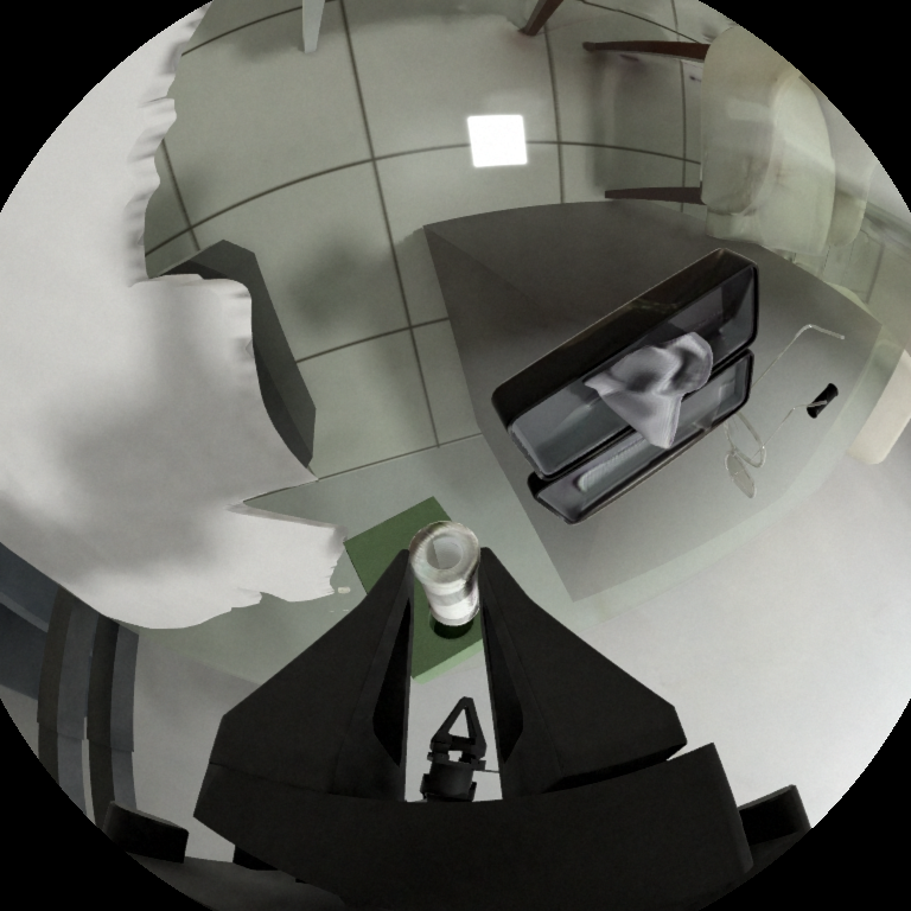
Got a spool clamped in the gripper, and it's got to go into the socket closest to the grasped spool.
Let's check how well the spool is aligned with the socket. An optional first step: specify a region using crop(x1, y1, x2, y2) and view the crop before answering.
crop(370, 500, 570, 700)
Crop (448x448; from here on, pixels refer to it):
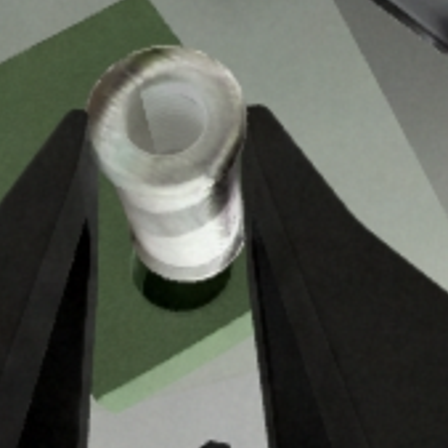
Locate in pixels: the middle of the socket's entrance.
[181, 263]
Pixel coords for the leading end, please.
[188, 226]
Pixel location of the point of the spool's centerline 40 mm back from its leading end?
[167, 144]
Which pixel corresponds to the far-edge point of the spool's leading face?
[172, 174]
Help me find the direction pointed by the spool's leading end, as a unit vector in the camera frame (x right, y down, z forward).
[0.07, 0.64, 0.76]
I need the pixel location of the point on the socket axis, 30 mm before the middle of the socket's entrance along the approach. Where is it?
[166, 217]
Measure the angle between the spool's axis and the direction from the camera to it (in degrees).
17°
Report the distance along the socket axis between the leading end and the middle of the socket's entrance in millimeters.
37 mm
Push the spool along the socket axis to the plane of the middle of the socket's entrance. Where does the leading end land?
[202, 281]
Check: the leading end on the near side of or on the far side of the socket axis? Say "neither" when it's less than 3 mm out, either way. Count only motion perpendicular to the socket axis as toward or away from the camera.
near side
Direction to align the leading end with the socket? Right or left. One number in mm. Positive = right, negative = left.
-4
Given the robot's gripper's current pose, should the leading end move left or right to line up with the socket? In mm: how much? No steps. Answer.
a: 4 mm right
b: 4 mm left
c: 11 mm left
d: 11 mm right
b
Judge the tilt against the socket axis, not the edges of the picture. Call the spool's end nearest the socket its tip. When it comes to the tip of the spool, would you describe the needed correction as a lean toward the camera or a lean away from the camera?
Toward
